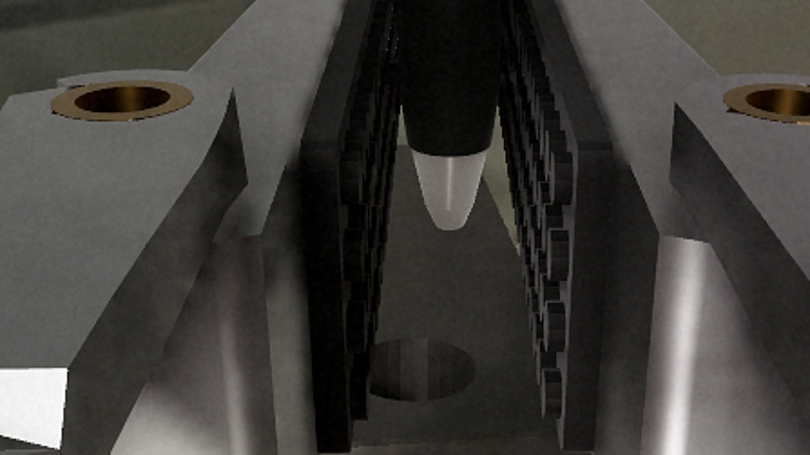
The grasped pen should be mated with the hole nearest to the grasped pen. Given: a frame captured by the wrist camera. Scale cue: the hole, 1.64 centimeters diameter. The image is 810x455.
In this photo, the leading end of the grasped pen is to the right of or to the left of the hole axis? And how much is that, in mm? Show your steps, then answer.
Leading end at (449, 225), hole at (413, 368)
Gap along the axis ≈ 20.9 mm
Pushed straight in, it lands at (446, 378)
Its miss has a component of 32.7 px right
Scale that way ≈ 7.87 px/mm
Offset = 32.7 / 7.87 = 4.2 mm
So: right, 4.2 mm
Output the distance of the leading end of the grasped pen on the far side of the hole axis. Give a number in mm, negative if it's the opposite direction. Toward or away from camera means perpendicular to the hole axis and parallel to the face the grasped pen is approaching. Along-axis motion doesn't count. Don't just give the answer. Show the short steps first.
Leading end at (449, 225), hole at (413, 368)
Gap along the axis ≈ 20.9 mm
Pushed straight in, it lands at (446, 378)
Its miss has a component of 10.2 px to the near side
Scale that way ≈ 3.9 px/mm
Offset = 10.2 / 3.9 = 2.6 mm
So: -2.6
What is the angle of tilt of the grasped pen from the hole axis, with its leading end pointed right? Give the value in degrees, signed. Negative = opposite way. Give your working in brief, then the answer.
Leading end at (449, 225)
20 mm back along its center line: (449, 58)
If it were straight, that would be at (453, 58)
The difference has a component of 3.6 px left
At about 9.01 px/mm, that's 3.6 / 9.01 = 0.4 mm
Its tail end leans asin(0.4 / 20) = 1° that way, so its leading end points right
So: 1
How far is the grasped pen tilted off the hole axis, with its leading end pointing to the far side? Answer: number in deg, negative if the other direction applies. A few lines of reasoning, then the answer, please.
If it were straight, the grasped pen would be seen about 68° from end-on
It's seen about 68° from end-on
Its tail end leans 68 - 68 = 0°
So: 0
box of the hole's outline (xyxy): [349, 338, 477, 401]
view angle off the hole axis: 61°
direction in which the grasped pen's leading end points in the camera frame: [-0.01, 0.90, 0.43]
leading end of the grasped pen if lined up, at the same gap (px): (414, 216)
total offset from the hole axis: 4.9 mm
